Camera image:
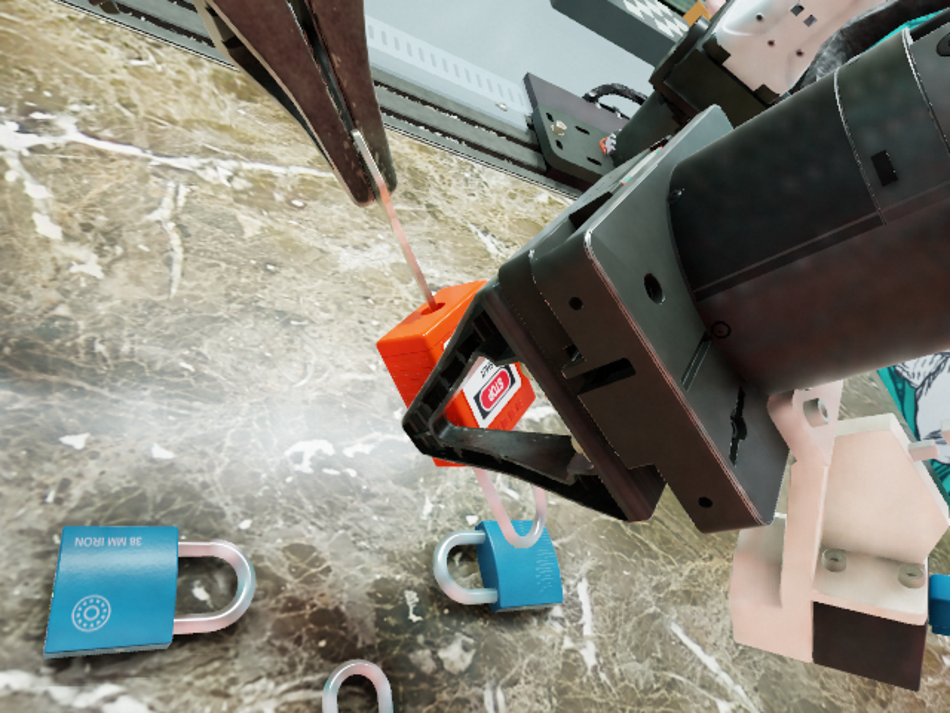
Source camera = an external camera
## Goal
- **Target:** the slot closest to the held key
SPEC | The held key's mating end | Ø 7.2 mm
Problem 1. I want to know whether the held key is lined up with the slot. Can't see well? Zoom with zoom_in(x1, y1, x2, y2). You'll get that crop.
zoom_in(350, 180, 500, 330)
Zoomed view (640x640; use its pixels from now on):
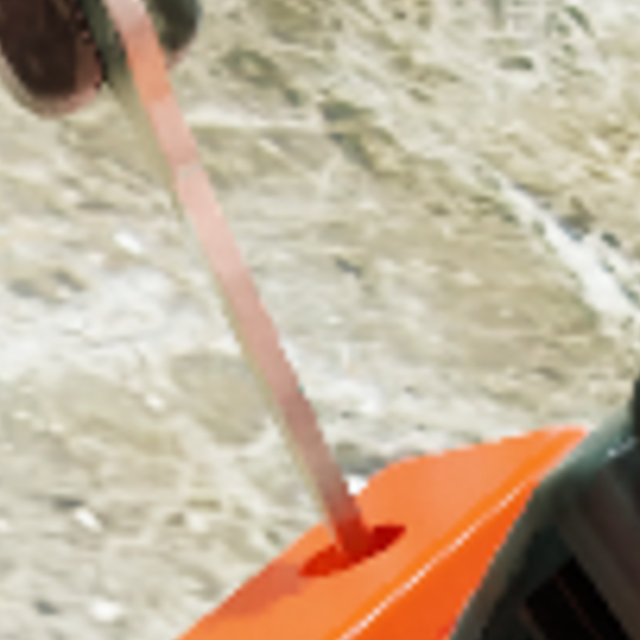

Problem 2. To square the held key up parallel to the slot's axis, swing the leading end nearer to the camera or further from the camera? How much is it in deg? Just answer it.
further, 2.0 degrees

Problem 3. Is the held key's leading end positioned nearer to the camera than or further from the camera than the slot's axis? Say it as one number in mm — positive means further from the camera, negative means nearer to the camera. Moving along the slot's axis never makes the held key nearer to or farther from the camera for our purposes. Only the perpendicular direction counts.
-0.3

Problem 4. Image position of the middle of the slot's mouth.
x=352, y=550

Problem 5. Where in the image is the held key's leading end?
x=355, y=549

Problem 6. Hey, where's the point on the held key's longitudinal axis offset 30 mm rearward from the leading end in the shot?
x=173, y=158

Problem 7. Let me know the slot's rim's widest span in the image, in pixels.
116 px

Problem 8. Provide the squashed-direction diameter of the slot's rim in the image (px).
30 px

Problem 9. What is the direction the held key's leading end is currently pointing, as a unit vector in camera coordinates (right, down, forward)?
[0.39, 0.87, 0.31]

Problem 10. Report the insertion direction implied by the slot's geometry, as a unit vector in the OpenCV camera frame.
[0.38, 0.86, 0.34]

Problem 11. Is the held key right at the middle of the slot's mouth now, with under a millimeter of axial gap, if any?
yes

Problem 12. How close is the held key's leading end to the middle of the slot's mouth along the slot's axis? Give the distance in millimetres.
0.1 mm

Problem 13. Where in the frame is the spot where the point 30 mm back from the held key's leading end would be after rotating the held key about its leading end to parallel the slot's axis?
x=177, y=158

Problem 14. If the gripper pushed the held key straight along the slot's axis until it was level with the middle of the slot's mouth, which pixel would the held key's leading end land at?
x=355, y=550

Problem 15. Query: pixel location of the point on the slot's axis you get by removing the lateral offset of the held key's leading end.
x=351, y=549
